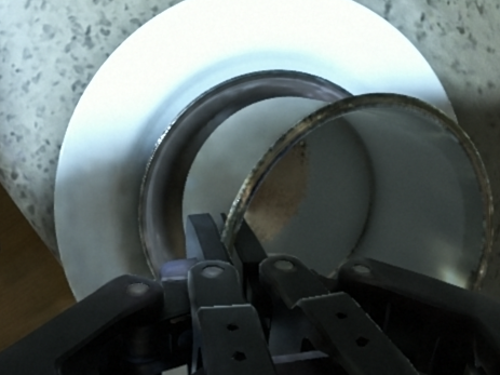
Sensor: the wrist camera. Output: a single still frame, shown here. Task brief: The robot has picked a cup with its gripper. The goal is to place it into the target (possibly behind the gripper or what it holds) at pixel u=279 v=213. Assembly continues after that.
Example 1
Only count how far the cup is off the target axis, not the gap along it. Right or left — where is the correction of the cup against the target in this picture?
Right
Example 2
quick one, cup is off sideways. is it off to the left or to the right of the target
to the left
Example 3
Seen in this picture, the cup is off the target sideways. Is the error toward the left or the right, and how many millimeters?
Toward the left, 2.8 mm
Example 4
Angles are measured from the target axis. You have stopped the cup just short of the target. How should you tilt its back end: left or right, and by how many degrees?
Left, 7°
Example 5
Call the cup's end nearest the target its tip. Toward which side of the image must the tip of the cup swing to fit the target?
Right
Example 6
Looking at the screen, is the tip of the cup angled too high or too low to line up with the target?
Too high
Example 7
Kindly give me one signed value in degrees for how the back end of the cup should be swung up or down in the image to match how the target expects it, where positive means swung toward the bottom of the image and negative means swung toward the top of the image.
-3°
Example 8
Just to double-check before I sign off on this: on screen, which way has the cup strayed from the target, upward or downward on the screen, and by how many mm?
Upward, 7.8 mm
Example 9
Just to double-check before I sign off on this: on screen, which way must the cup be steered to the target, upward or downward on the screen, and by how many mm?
Downward, 7.8 mm
